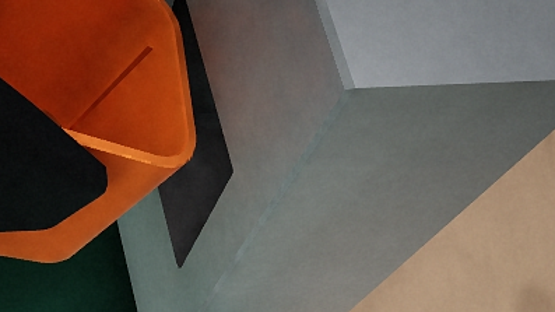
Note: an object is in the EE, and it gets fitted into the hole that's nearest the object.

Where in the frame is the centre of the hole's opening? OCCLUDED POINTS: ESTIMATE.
(179, 138)

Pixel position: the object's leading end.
(126, 141)

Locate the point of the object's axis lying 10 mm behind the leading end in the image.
(70, 124)

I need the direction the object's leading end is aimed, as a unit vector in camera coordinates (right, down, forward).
[0.73, 0.13, 0.67]

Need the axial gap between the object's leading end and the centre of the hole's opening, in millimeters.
8.8

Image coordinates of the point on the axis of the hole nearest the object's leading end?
(127, 142)

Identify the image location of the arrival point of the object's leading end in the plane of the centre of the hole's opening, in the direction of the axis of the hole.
(179, 138)

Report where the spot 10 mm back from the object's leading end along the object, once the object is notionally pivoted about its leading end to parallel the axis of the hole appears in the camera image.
(63, 145)

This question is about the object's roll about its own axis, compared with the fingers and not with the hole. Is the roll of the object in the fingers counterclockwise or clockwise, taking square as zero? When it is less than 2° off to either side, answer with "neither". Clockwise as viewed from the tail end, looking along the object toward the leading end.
neither

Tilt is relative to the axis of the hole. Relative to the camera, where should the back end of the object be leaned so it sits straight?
Away from the camera

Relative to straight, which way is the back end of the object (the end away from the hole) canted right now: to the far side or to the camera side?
Camera side

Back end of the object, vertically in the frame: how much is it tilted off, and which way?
18°, up

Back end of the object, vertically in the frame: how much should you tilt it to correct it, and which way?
18°, down

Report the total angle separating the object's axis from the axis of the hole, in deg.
25
